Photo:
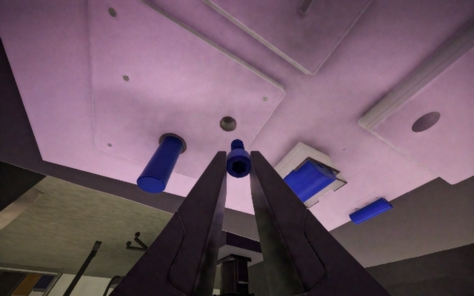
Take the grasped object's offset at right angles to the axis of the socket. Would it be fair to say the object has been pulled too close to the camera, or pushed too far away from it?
pushed

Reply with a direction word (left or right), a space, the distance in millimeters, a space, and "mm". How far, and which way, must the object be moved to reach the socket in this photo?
left 6 mm

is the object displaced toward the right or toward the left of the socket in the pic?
toward the right

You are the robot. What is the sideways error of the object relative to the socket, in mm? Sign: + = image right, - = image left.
+6 mm

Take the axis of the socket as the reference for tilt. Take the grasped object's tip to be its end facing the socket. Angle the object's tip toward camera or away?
toward

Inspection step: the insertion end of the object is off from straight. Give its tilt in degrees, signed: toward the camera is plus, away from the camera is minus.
-14°

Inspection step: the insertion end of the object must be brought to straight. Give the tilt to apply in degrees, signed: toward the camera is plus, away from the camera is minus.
14°
